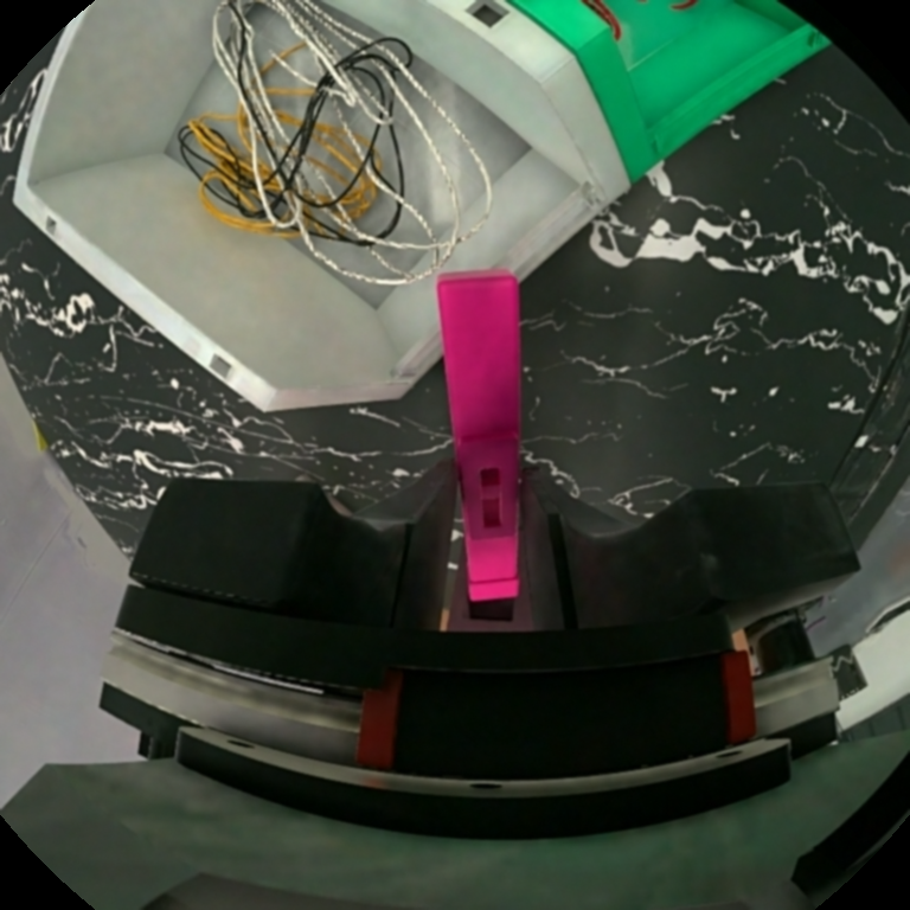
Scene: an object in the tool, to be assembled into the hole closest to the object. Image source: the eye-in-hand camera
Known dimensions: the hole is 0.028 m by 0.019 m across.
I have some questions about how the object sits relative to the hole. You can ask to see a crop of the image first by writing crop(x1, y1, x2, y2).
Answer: crop(410, 470, 630, 690)
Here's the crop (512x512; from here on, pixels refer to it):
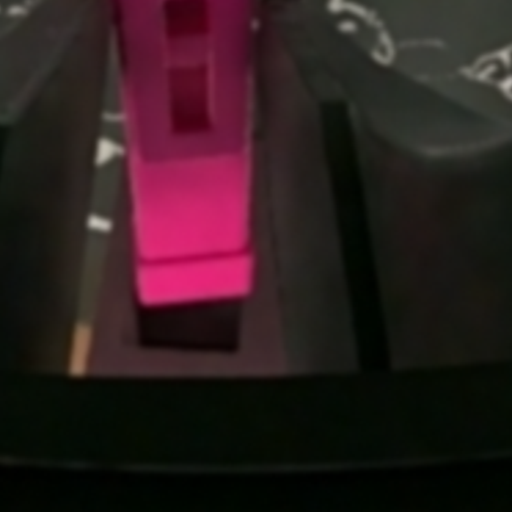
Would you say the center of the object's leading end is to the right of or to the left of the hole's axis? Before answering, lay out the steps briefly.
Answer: Leading end at [193, 272], hole at [183, 315]
Gap along the axis ≈ 19.4 mm
Pushed straight in, it lands at [194, 314]
Its miss has a component of 11.9 px to the right
Scale that way ≈ 4.2 px/mm
Offset = 11.9 / 4.2 = 2.8 mm
So: right
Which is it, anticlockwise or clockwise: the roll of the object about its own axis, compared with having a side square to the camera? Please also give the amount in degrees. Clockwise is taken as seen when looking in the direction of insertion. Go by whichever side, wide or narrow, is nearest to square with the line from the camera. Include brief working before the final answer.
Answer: Across its leading end, its midline runs from [139, 278] to [246, 267]
Square to the camera, that would run from [139, 274] to [247, 270]
So it's rolled about 5° anticlockwise
So: anticlockwise, 5 degrees
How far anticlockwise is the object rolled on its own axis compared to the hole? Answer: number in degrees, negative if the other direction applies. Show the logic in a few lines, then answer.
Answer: Across its leading end, its midline runs from [139, 278] to [246, 267]
Matched to the hole, that would run from [139, 269] to [247, 275]
So it's rolled about 11° anticlockwise
So: 11
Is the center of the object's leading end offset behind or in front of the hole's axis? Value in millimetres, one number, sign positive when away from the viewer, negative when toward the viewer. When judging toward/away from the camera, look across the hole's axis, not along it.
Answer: 0.0
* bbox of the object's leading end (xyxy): [137, 239, 251, 307]
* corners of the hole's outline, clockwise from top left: [130, 278], [244, 284], [239, 353], [119, 345]
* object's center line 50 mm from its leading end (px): [188, 128]
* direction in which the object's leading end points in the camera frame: [0.09, 0.77, 0.63]
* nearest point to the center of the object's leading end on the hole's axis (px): [180, 273]
